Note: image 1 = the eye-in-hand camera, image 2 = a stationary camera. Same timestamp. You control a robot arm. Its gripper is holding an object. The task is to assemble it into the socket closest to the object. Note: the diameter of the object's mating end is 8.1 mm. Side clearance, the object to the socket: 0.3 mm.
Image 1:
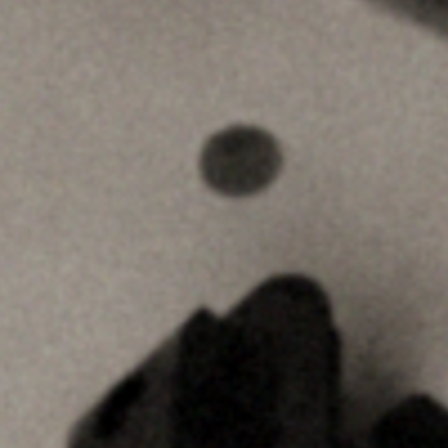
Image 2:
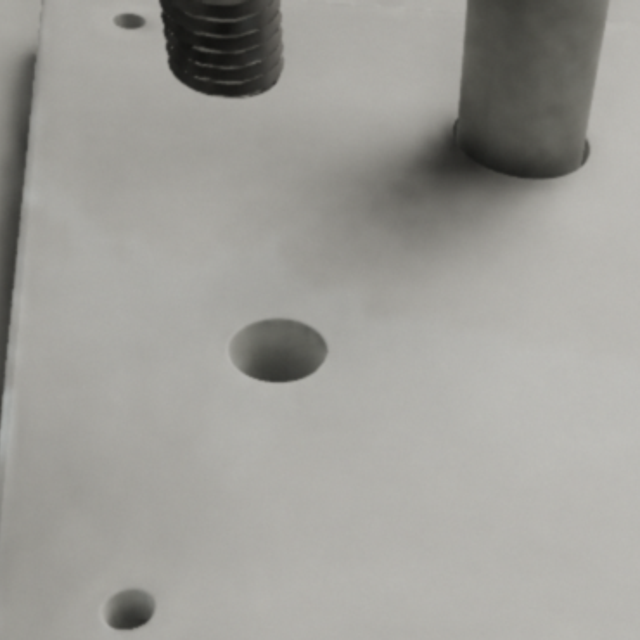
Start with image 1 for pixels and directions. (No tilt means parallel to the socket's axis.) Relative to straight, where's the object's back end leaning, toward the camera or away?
It's leaning toward the camera.

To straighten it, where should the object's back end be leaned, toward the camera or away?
It should be leaned away from the camera.

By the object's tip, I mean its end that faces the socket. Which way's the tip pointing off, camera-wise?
Away from the camera.

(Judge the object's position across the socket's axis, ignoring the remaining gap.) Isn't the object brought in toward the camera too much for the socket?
Yes

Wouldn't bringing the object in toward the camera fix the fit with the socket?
No

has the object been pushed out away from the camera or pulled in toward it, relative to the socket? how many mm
pulled in toward the camera, 2.2 mm

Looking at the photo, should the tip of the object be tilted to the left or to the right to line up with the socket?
To the left.

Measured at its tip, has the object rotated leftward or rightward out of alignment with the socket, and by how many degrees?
Rightward, 5°

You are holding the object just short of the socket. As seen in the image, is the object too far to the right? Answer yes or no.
Yes

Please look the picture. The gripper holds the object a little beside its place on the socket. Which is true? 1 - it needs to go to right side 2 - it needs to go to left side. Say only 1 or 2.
2
